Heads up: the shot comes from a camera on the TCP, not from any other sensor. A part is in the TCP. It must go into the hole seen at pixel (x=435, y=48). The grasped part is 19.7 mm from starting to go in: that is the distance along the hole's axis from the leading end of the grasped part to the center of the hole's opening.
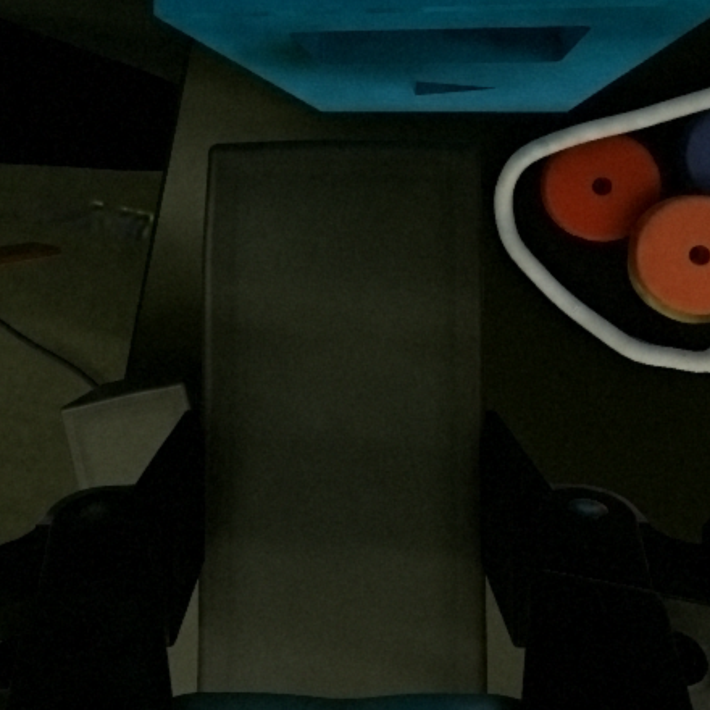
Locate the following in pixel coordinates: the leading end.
(343, 148)
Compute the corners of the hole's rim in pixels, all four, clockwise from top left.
(286, 32), (593, 25), (562, 61), (321, 64)
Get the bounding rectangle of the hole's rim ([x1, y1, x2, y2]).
[286, 25, 593, 64]
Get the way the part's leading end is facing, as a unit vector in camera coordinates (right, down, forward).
[0.01, -1.00, 0.06]
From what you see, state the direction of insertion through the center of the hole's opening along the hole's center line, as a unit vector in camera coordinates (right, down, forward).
[0.02, -1.00, -0.02]
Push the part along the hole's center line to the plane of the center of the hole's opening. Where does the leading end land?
(346, 51)
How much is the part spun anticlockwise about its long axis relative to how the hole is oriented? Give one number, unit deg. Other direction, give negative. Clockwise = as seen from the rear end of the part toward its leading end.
-9.5
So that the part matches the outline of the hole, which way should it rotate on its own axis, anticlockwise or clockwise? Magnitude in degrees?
anticlockwise, 9.5°
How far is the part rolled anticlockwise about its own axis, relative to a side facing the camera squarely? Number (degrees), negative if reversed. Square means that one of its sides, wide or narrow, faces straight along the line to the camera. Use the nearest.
0.4
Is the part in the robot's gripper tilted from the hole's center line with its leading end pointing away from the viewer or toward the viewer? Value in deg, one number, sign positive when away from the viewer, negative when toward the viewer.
4.5
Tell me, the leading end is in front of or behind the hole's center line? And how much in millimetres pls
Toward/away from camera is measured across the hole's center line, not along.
behind, 3.7 mm
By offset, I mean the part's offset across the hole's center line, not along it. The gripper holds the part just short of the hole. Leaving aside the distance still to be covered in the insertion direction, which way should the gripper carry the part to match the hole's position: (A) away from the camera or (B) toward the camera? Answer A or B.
B
